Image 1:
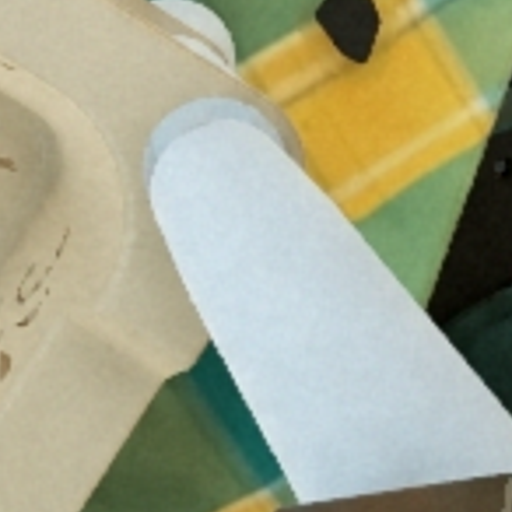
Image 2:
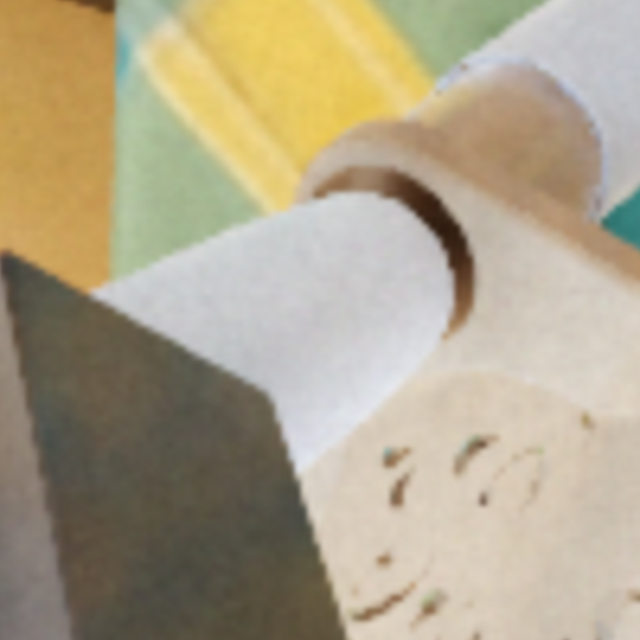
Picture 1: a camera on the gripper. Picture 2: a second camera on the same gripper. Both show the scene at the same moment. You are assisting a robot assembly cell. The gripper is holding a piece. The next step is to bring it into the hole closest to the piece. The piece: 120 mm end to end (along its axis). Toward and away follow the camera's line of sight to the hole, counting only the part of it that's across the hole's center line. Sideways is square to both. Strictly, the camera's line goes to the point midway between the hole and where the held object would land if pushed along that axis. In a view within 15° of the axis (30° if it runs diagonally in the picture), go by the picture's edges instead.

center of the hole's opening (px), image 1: x=215, y=169
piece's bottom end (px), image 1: x=216, y=182
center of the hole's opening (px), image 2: x=388, y=257
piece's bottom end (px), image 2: x=361, y=286
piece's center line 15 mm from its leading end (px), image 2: x=298, y=325
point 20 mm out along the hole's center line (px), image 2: x=248, y=367
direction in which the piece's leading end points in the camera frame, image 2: [0.28, -0.18, 0.94]
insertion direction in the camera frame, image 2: [0.50, -0.41, 0.76]
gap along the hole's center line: 5.1 mm
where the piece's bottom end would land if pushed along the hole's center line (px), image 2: x=395, y=260
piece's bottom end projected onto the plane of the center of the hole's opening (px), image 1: x=213, y=175
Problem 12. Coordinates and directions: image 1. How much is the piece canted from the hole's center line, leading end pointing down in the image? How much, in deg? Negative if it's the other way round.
-17
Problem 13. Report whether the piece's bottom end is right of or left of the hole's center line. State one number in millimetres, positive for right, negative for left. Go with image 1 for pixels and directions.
-0.2
